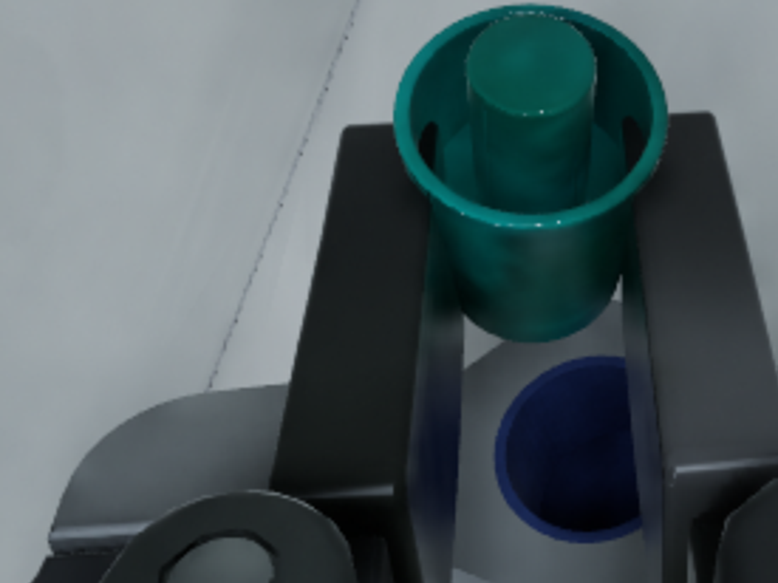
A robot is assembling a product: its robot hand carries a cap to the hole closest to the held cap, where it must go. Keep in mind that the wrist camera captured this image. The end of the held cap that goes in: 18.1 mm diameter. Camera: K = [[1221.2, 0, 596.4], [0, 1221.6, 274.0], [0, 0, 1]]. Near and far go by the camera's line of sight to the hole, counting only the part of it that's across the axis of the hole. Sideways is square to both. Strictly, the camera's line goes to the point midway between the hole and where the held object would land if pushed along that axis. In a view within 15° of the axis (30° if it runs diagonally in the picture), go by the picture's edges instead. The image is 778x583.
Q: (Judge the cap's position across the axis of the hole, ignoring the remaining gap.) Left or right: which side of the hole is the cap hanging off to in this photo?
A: right
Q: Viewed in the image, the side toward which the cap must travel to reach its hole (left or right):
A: Left
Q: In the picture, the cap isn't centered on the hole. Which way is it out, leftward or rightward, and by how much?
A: Rightward, 1.7 mm
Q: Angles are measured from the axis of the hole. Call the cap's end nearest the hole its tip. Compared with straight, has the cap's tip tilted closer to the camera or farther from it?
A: Farther from the camera.
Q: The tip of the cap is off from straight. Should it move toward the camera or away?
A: toward
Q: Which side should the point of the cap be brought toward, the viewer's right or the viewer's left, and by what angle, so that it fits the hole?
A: The viewer's right, 10°
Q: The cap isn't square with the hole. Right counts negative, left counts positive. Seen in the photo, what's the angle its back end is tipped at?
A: -10°
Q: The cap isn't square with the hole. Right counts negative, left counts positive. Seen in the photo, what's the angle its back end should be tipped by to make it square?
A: 10°
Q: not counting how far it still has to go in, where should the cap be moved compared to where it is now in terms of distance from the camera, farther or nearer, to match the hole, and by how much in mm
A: nearer, 3.3 mm
